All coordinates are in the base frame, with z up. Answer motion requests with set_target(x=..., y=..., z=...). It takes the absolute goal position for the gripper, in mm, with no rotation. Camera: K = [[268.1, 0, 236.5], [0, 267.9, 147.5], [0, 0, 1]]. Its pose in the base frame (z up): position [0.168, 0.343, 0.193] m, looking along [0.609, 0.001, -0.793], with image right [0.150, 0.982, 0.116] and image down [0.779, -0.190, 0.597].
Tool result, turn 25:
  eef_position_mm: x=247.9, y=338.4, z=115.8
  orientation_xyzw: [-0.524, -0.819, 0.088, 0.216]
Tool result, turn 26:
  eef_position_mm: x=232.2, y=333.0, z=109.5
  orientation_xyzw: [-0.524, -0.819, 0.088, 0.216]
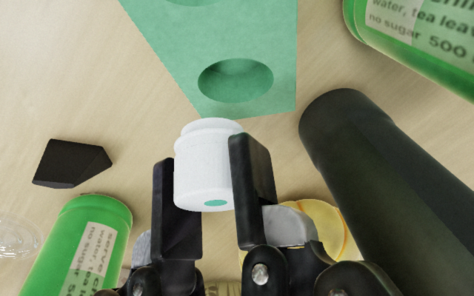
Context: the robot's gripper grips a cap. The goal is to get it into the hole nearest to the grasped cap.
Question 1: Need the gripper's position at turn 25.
x=247.9, y=338.4, z=115.8
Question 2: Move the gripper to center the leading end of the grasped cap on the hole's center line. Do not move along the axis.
set_target(x=234.1, y=343.9, z=109.8)
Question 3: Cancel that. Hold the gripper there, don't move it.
set_target(x=232.2, y=333.0, z=109.5)
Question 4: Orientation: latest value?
[-0.524, -0.819, 0.088, 0.216]
